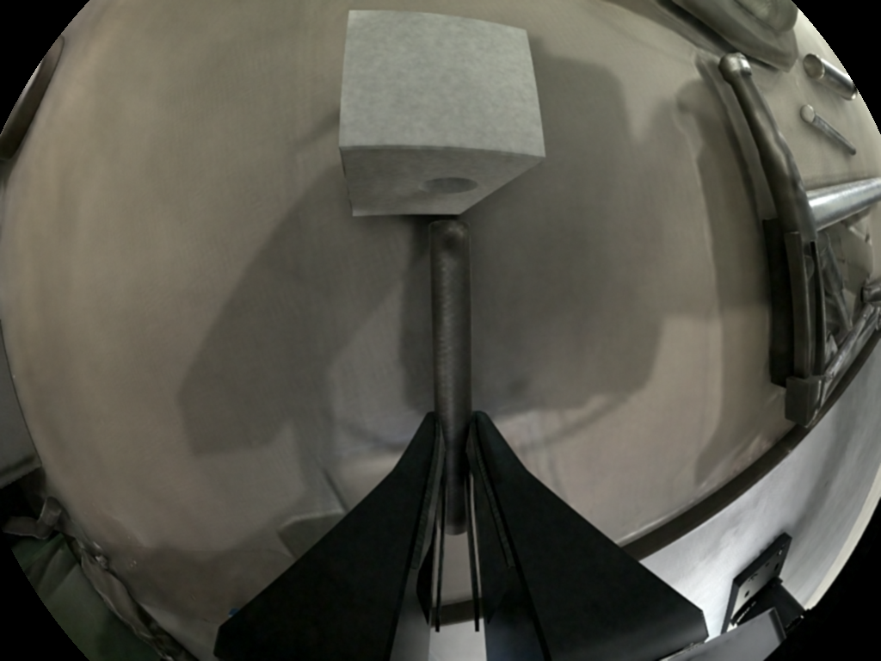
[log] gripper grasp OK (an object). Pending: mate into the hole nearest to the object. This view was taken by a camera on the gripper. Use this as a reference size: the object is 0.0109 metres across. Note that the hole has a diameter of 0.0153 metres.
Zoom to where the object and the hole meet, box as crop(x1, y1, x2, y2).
crop(310, 140, 580, 410)
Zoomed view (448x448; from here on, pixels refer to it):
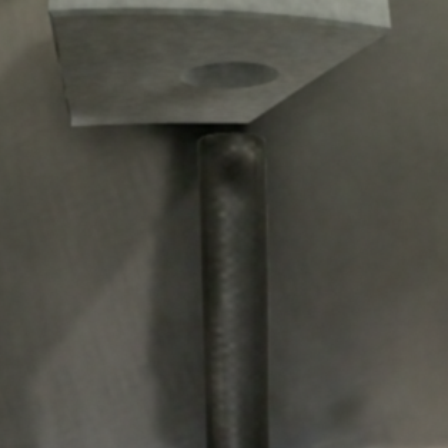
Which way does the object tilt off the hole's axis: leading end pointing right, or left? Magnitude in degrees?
right, 0.7°
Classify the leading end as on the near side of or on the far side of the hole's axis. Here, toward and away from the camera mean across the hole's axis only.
far side
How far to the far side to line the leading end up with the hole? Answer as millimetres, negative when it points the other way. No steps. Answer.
-4
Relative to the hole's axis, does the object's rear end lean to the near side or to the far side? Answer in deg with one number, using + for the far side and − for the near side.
-0.3
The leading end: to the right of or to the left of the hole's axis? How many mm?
0 mm
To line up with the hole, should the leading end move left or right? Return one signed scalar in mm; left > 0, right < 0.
0
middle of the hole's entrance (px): [229, 76]
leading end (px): [231, 137]
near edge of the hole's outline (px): [229, 62]
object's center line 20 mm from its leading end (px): [234, 261]
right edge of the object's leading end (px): [265, 137]
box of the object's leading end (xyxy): [197, 131, 265, 143]
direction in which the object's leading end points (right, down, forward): [-0.03, -0.99, -0.15]
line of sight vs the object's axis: 80.4°
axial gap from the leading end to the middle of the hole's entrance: 9 mm
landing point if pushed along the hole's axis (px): [229, 83]
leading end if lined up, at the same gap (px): [232, 133]
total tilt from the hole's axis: 0.7°
